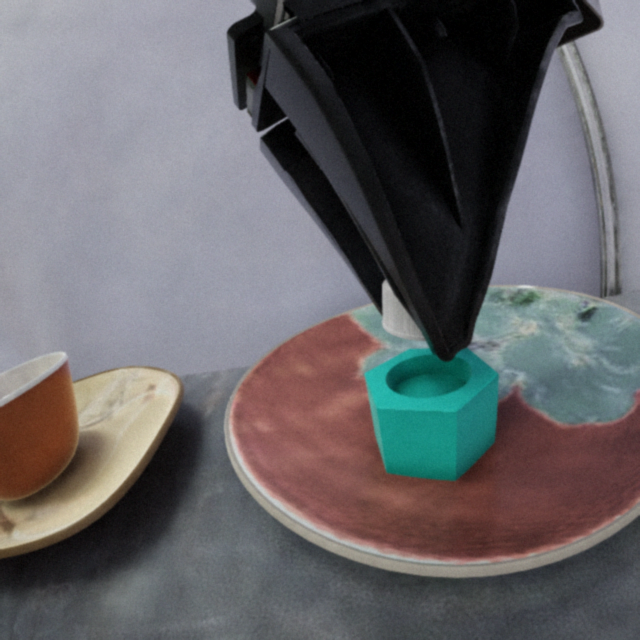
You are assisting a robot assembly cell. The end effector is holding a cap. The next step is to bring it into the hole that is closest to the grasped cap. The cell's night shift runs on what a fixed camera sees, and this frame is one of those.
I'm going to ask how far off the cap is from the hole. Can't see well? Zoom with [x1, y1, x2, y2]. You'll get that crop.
[320, 270, 520, 470]
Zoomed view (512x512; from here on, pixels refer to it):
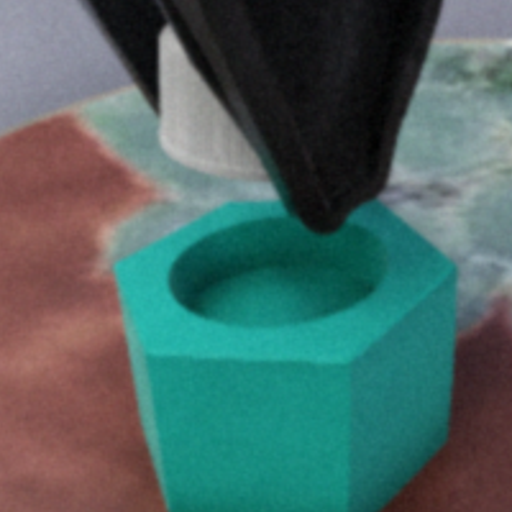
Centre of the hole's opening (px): (278,265)
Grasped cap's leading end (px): (275,136)
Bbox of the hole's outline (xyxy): [167, 215, 388, 326]
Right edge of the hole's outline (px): (388,252)
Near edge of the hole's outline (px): (282,326)
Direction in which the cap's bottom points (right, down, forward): [0.10, 0.94, 0.32]
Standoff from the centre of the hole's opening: 18.4 mm
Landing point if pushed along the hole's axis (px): (288,261)

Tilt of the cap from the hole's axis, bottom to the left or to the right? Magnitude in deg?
Left, 7°

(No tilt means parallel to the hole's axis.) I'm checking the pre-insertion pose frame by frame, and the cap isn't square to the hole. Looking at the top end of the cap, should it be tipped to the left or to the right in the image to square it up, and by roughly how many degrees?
To the left, about 7°
